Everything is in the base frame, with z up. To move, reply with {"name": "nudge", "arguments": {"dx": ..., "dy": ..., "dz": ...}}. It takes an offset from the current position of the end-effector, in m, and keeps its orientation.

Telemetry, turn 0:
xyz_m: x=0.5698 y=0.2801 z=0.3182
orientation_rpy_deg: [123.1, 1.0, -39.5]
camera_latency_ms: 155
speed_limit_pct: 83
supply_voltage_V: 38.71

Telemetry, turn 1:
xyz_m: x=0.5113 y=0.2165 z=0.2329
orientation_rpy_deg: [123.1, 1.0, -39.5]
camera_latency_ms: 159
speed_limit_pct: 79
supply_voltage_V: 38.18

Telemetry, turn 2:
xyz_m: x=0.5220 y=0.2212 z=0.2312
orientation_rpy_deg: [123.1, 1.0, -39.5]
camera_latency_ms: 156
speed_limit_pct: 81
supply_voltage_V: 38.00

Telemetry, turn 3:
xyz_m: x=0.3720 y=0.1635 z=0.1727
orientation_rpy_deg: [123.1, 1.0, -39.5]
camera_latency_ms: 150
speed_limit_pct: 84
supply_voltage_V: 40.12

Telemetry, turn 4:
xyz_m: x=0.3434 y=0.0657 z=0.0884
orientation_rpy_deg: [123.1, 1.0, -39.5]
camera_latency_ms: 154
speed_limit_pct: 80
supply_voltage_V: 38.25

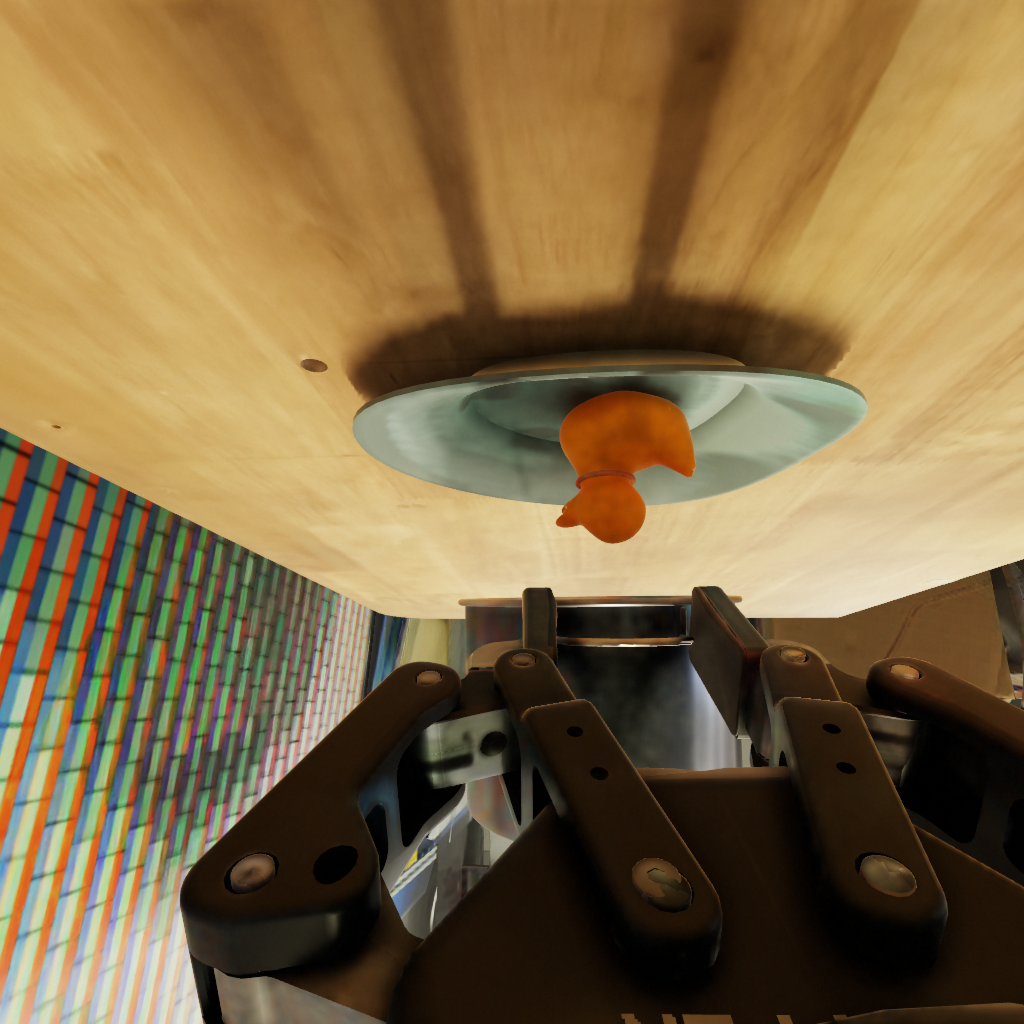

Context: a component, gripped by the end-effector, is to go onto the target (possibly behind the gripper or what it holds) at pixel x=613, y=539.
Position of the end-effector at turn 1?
x=0.5113 y=0.2165 z=0.2329

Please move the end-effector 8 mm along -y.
{"name": "nudge", "arguments": {"dx": 0.0000, "dy": -0.0080, "dz": 0.0000}}
